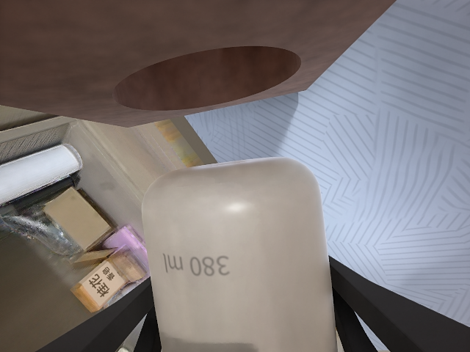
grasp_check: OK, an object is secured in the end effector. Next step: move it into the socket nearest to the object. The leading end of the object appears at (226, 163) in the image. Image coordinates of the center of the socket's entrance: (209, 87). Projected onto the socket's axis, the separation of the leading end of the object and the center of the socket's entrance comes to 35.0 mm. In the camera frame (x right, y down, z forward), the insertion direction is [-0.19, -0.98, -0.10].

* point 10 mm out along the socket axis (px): (214, 109)
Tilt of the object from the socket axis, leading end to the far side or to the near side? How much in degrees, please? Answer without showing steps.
0°
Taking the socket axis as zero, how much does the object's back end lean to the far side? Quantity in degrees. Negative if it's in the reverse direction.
0
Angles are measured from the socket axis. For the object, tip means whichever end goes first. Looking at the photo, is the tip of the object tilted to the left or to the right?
To the right.
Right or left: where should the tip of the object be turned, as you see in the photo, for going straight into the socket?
left
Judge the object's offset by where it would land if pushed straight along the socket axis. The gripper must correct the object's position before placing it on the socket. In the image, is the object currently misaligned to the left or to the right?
To the right
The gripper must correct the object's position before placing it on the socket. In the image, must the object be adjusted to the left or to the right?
To the left
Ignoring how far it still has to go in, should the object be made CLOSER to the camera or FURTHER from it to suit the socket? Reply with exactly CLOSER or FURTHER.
FURTHER
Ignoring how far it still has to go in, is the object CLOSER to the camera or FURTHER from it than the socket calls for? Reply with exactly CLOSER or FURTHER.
CLOSER
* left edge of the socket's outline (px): (120, 104)
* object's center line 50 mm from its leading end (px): (241, 271)
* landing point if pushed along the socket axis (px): (210, 82)
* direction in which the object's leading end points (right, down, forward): [-0.13, -0.99, -0.09]
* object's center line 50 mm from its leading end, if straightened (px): (248, 270)
